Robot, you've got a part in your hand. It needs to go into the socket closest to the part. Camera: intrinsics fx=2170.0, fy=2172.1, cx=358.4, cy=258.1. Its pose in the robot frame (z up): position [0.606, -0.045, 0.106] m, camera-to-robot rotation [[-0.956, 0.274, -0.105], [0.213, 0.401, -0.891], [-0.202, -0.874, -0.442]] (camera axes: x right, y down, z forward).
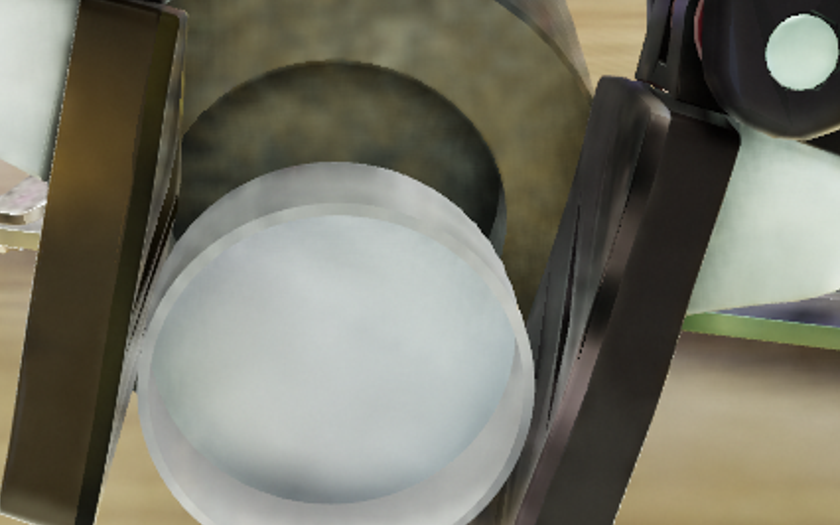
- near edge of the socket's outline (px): (330, 59)
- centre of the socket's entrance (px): (332, 223)
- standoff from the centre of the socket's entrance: 18.6 mm
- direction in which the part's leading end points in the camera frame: [-0.04, -0.33, 0.94]
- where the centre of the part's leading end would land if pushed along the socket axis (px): (330, 225)

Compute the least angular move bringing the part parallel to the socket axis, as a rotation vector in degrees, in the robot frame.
[-7, 1, -2]
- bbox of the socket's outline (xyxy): [158, 60, 506, 374]

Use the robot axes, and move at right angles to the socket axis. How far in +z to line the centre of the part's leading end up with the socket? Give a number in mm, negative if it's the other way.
0.2
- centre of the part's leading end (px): (332, 333)

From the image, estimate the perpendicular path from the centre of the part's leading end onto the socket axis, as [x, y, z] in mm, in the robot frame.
[-0.2, 0.0, 0.2]

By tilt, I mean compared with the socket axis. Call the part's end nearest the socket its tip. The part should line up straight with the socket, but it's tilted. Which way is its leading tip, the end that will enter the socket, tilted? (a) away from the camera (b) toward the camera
a

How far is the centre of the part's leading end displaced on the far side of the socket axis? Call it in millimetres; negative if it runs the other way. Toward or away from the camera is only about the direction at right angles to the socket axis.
0.2
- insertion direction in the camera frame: [-0.02, -0.45, 0.89]
